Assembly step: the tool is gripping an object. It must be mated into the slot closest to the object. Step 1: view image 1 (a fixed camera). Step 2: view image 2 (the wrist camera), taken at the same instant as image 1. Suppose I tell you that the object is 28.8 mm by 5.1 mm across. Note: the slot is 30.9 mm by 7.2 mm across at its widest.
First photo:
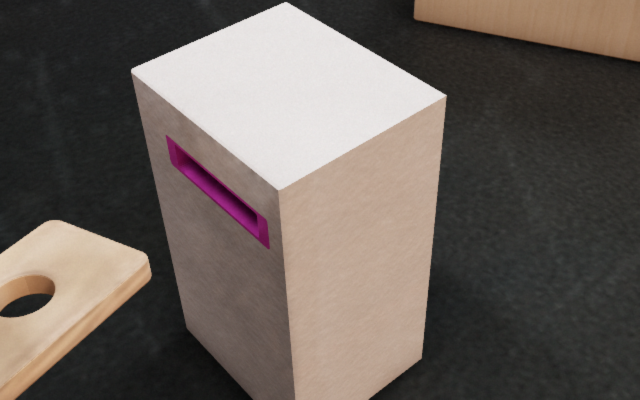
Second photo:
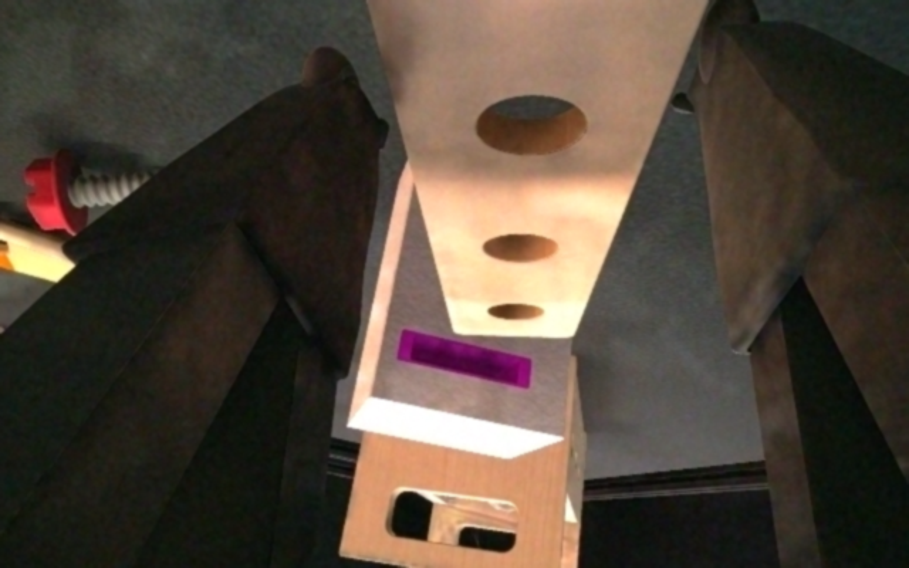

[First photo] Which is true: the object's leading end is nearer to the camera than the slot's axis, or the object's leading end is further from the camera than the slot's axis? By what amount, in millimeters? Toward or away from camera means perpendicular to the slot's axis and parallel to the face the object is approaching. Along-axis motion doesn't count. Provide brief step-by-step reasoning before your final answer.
The first photo: leading end at (103, 244), slot at (215, 189)
The second photo: leading end at (513, 326), slot at (466, 359)
Let g be the gap along the axis, d the offset away from the first photo's camera, and s the offset downward in the first photo
s ≈ -1.1 mm
In the first photo it looks 25.7 mm out along the axis: 0.93 g + 0.37 d = 25.7
In the second photo it looks 13.9 mm out along the axis: 0.38 g + 0.92 d + 0.12 s = 13.9
Solving: g = 25.8 mm, d = 4.6 mm
Answer: 4.6 mm further
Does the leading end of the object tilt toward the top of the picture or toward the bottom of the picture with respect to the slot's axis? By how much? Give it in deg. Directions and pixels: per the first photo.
9° up
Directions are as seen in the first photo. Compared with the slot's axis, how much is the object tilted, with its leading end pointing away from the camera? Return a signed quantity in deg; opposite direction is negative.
18
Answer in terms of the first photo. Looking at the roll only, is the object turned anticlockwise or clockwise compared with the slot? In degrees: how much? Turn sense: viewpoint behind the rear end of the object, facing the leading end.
6° anticlockwise
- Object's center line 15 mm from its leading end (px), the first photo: (50, 286)
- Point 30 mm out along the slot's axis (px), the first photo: (92, 256)
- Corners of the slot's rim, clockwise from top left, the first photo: (174, 144), (256, 214), (259, 239), (178, 168)
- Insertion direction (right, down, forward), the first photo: [0.76, -0.45, 0.46]
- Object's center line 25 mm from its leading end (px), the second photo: (515, 295)
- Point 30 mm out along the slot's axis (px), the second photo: (502, 326)
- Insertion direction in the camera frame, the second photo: [-0.27, 0.35, 0.90]
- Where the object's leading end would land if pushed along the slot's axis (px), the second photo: (481, 354)
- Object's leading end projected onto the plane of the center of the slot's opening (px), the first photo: (206, 189)
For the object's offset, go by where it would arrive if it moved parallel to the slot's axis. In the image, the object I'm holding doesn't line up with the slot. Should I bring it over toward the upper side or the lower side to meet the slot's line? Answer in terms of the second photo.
lower
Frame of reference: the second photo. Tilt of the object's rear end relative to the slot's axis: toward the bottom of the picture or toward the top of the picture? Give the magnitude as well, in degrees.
3° down
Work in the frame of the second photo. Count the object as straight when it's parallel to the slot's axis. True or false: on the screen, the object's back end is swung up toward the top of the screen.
False
